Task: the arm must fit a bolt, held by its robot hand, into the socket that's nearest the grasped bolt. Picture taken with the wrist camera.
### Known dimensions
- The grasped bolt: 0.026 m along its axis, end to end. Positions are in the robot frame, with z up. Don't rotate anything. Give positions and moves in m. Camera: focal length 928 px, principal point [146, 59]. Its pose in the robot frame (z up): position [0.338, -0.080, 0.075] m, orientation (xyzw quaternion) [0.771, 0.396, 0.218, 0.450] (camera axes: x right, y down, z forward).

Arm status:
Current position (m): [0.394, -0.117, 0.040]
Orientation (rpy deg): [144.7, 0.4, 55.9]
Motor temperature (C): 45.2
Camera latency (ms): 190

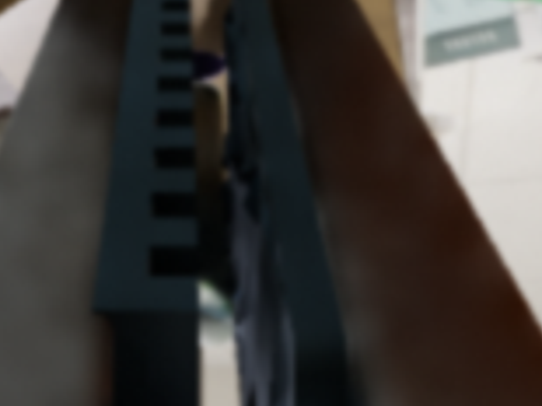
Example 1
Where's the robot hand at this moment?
[0.394, -0.117, 0.040]
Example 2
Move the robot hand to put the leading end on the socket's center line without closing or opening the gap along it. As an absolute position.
[0.394, -0.117, 0.040]
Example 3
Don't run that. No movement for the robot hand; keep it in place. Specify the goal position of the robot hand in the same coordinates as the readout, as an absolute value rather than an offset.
[0.394, -0.117, 0.040]
